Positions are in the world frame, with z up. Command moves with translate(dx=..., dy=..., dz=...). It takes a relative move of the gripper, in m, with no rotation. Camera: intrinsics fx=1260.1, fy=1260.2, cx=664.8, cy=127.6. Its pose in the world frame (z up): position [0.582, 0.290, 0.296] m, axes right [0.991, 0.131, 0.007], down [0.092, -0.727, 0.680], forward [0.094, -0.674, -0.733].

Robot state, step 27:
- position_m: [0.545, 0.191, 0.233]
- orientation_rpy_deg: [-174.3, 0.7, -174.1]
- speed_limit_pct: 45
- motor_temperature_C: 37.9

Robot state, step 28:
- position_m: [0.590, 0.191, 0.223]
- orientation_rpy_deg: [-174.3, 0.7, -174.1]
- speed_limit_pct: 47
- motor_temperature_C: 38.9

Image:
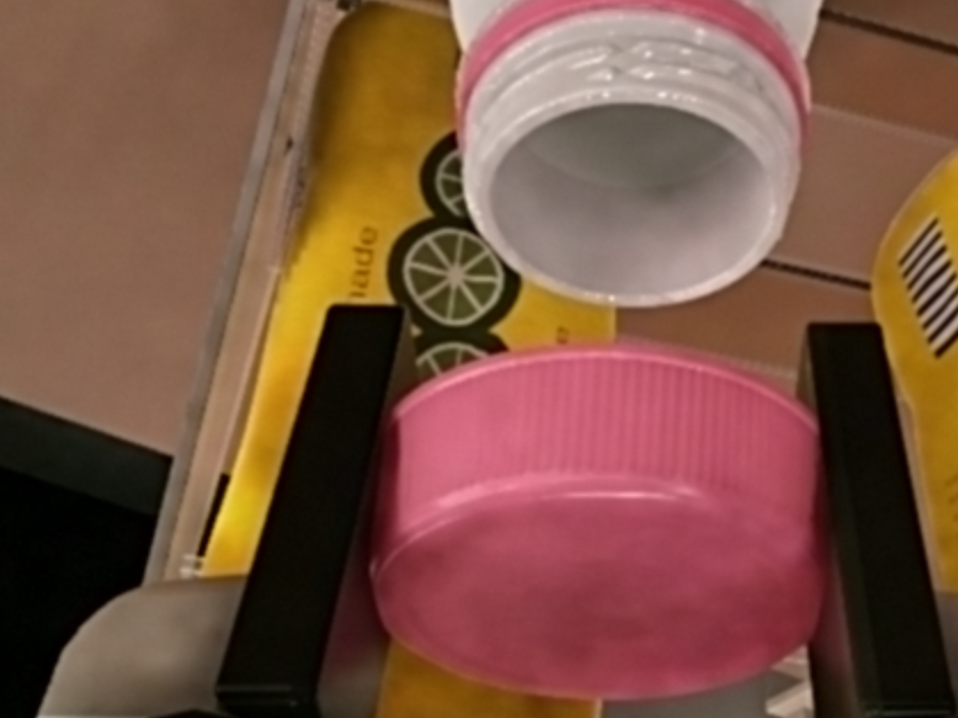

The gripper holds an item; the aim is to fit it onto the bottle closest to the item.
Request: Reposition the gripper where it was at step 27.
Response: translate(dx=-0.045, dy=0.000, dz=0.010)
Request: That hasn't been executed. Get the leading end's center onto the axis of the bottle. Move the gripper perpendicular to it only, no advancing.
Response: translate(dx=0.002, dy=0.000, dz=0.000)
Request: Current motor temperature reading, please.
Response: 38.9 C
